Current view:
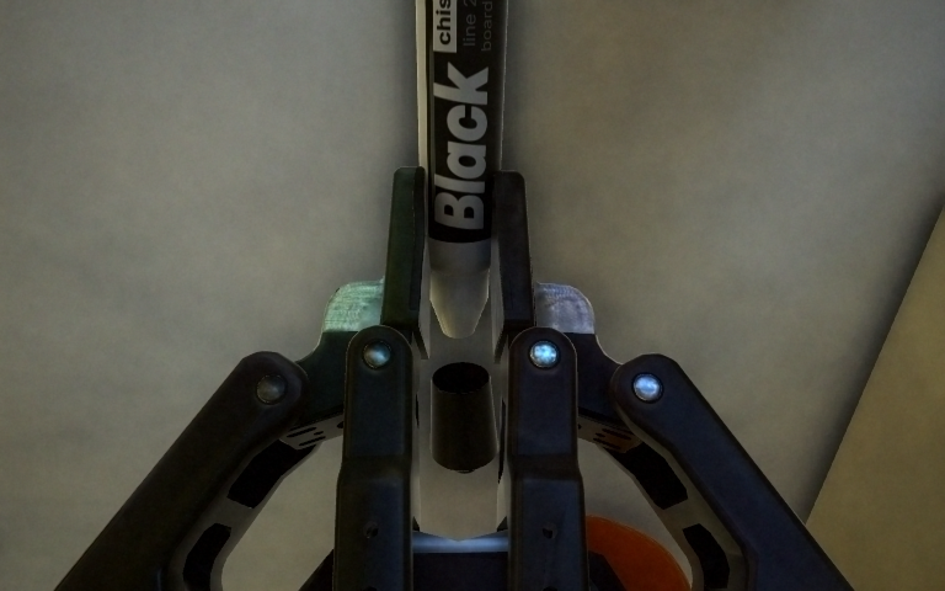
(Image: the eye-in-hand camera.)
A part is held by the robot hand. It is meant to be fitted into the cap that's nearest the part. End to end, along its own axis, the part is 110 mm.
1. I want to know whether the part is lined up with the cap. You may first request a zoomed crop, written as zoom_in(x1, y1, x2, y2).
zoom_in(330, 140, 650, 460)
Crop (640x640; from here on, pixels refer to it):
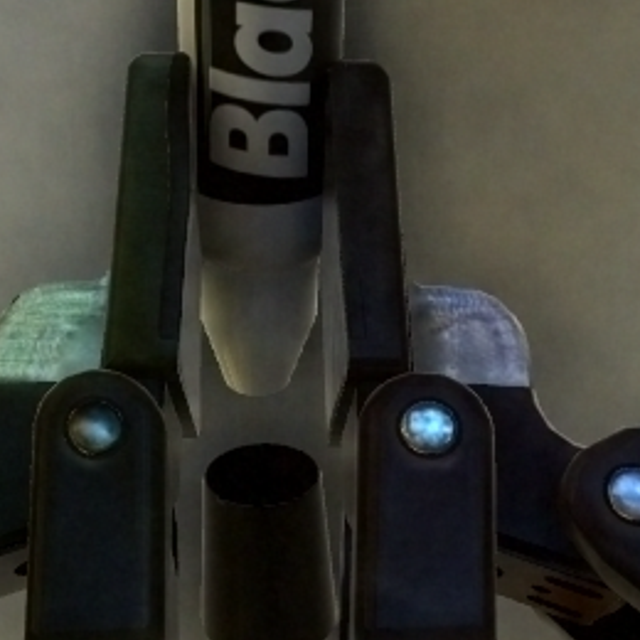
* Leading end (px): (257, 378)
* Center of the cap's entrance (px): (261, 473)
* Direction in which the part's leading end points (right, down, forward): [-0.02, 0.87, 0.49]

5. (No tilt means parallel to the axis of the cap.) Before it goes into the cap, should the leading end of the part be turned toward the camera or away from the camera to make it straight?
toward

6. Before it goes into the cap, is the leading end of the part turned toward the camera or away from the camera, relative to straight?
away

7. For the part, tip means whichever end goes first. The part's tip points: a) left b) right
a

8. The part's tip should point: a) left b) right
b
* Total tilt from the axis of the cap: 4 degrees
